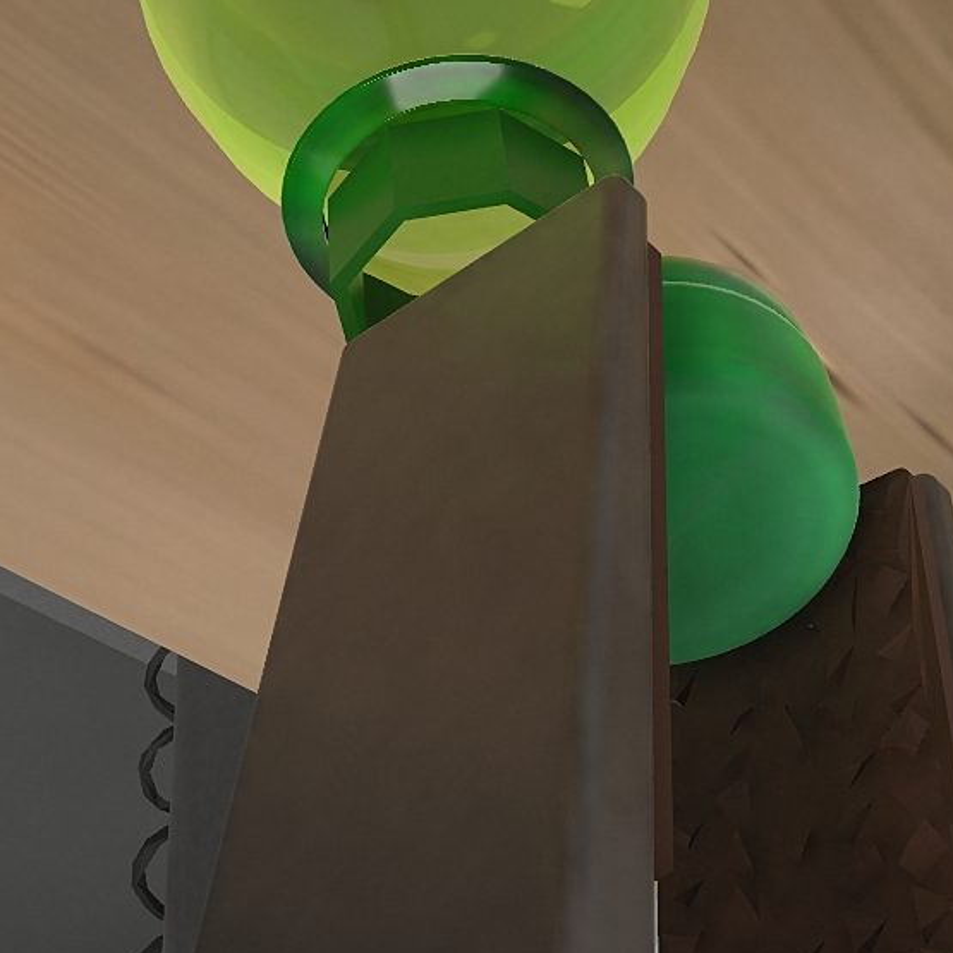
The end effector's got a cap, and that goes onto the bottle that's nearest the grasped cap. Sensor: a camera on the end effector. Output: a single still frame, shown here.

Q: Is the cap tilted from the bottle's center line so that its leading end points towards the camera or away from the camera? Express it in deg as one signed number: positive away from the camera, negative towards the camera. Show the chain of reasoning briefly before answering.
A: If it were straight, the cap would be seen about 47° from end-on
It's seen about 40° from end-on
Its rear end leans 47 - 40 = 7° towards the camera, so its leading end points away from the camera
Final answer: 7
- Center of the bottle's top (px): (473, 303)
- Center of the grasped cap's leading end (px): (637, 407)
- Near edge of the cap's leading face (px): (616, 257)
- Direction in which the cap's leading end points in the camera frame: [-0.12, -0.58, 0.80]
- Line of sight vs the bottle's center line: 42°
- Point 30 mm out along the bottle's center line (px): (509, 578)
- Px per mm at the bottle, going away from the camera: 8.7
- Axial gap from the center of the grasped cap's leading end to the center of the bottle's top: 14.6 mm
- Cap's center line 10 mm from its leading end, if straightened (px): (658, 501)
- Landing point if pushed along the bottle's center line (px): (610, 287)
